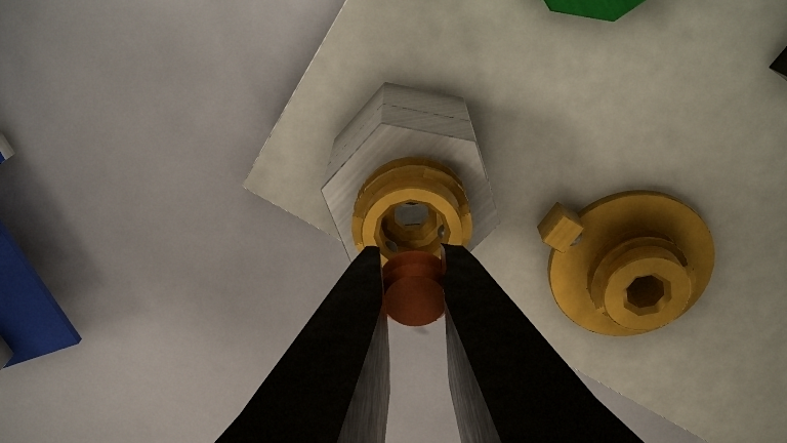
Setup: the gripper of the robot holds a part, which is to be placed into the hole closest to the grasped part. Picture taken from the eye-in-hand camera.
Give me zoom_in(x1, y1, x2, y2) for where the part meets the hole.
zoom_in(310, 170, 520, 380)
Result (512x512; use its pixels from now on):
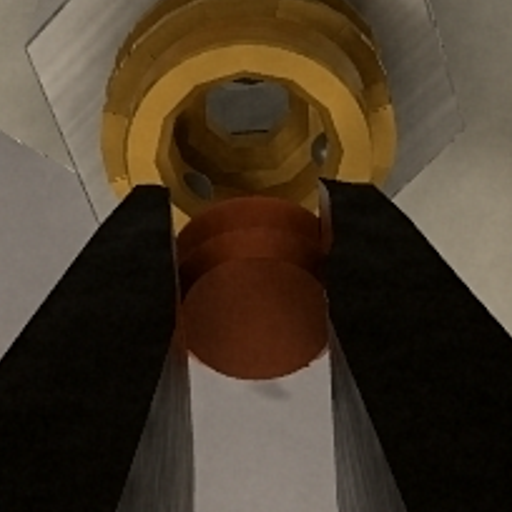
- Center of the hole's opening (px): (249, 156)
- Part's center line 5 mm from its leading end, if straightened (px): (255, 297)
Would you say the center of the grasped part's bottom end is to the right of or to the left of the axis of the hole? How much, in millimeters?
0.2 mm right
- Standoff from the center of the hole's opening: 19.5 mm
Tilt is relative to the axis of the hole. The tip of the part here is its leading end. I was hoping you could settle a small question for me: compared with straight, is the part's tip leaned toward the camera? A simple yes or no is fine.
Yes
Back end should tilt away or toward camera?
toward
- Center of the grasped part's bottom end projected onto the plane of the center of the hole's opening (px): (251, 134)
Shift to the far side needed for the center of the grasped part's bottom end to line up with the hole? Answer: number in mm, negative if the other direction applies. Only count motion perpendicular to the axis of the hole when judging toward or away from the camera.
+2.0
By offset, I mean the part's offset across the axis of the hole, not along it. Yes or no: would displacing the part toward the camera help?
No
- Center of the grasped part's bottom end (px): (254, 259)
